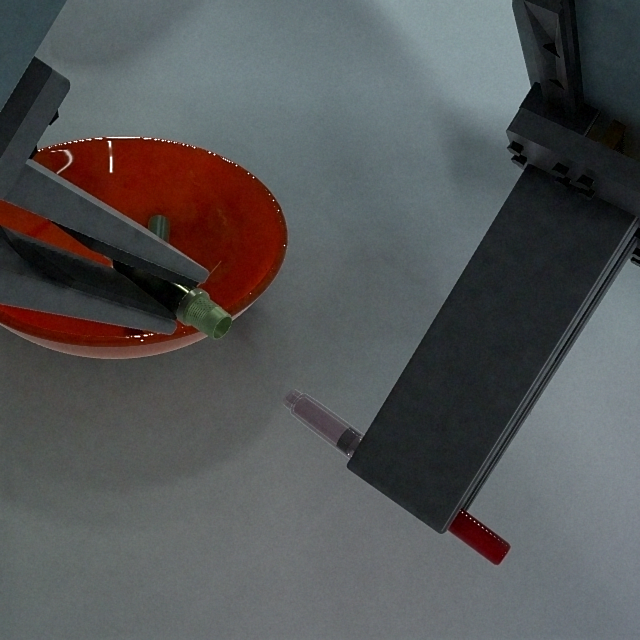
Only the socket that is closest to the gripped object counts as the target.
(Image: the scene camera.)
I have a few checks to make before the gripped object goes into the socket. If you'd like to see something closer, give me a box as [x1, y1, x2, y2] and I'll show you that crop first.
[170, 260, 420, 510]
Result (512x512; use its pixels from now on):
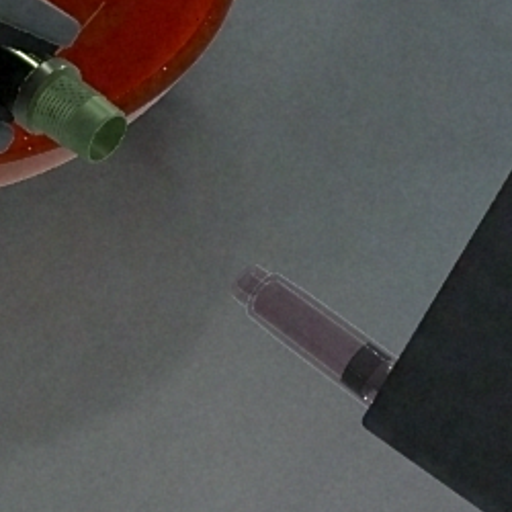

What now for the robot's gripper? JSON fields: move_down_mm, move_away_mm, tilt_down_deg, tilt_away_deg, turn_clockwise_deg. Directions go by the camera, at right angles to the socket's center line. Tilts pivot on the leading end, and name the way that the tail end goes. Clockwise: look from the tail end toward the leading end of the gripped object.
{"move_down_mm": -4.9, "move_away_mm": -8.2, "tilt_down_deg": -1, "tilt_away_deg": -1, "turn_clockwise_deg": 0}
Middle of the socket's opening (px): [107, 138]
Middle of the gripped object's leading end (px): [243, 279]
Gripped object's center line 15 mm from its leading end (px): [328, 342]
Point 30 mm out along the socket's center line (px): [273, 256]
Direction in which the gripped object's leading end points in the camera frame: [-0.77, -0.52, 0.37]
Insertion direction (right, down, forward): [-0.77, -0.51, 0.38]
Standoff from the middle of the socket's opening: 25.3 mm
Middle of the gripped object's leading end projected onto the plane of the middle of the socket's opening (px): [108, 182]
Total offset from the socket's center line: 9.5 mm
